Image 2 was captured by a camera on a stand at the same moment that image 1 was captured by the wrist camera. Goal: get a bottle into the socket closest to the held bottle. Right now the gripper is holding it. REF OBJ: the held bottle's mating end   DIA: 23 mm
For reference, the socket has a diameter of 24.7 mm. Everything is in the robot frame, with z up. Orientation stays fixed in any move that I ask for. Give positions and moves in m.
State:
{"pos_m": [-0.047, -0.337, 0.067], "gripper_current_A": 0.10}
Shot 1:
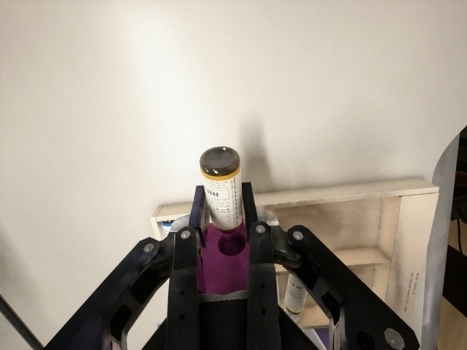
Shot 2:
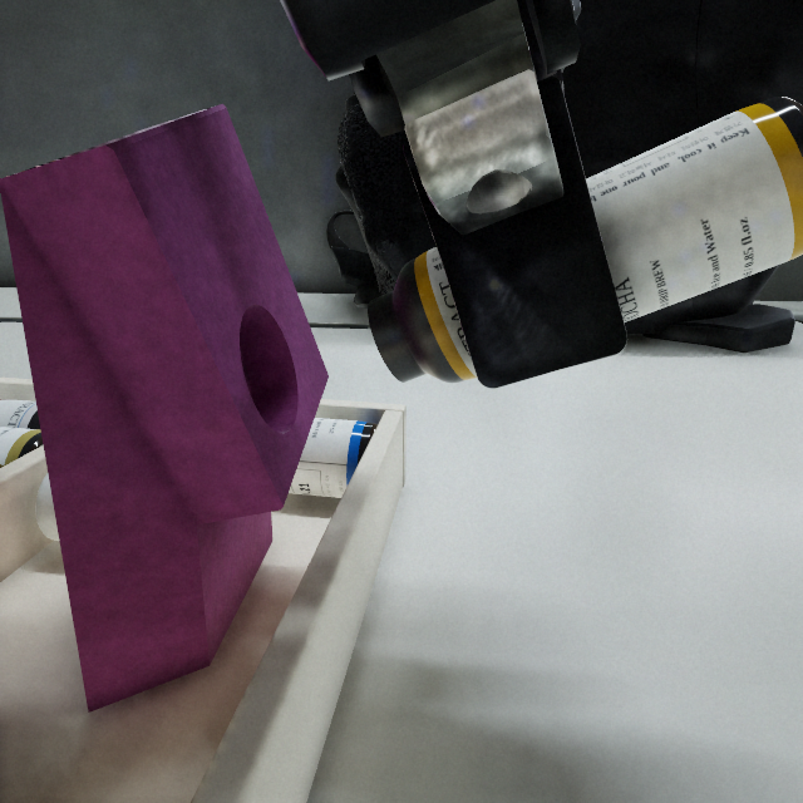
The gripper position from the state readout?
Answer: [-0.047, -0.337, 0.067]
